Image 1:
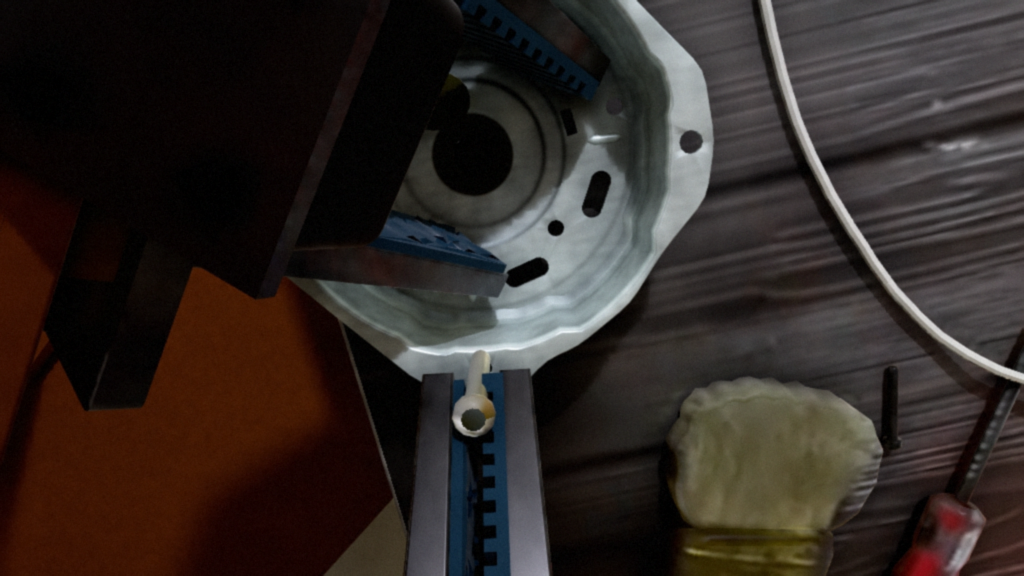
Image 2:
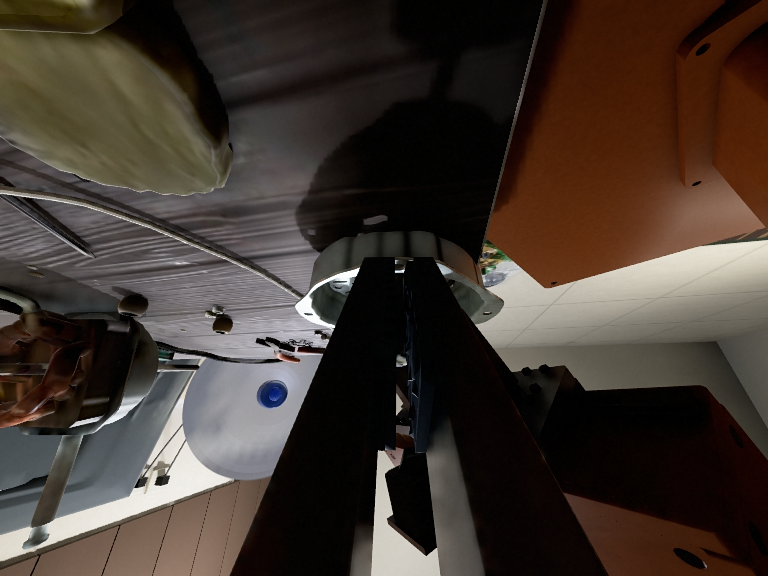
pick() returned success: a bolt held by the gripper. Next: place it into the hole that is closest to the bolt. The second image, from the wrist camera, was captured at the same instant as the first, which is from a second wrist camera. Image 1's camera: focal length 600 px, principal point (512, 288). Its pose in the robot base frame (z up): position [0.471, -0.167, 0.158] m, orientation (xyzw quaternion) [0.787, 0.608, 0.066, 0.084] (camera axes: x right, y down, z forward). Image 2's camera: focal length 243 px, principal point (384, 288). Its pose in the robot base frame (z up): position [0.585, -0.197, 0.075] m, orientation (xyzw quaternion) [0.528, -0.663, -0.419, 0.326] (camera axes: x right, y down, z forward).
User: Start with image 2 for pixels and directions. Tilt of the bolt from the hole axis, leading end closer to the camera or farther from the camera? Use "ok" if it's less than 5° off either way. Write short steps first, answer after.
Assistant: Leading end at (397, 276)
30 mm back along its center line: (398, 364)
If it were straight, that would be at (399, 364)
The difference has a component of 0.3 px closer to the camera
At about 0.51 px/mm, that's 0.3 / 0.51 = 0.6 mm
Its rear end leans asin(0.6 / 30) = 1° that way, so its leading end points farther from the camera
So: ok
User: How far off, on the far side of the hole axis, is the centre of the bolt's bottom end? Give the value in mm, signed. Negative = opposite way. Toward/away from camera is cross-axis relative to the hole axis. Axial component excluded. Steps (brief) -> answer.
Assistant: Image 2: leading end at (397, 276), hole at (398, 267)
Image 1: leading end at (480, 358), hole at (481, 368)
Let g be the gap along the axis, d the offset away from image 2's camera, and s the offset to the right in image 2
s ≈ -0.2 mm
In image 2 it looks 3.3 mm out along the axis: 0.86 g + 0.51 d = 3.3
In image 1 it looks -2.2 mm out along the axis: 0.34 g - 0.92 d + 0.21 s = -2.2
Solving: g = 2.0 mm, d = 3.1 mm
So: 3.1
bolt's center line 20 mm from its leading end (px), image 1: (476, 395)
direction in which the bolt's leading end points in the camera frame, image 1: [-0.01, -0.23, 0.97]
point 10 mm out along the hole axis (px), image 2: (398, 293)
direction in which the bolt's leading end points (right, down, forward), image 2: [0.02, -0.89, 0.45]
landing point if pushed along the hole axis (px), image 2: (397, 271)
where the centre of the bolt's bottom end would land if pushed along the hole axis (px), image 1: (481, 355)
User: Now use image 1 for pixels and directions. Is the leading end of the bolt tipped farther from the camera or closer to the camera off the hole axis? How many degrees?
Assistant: 1° closer
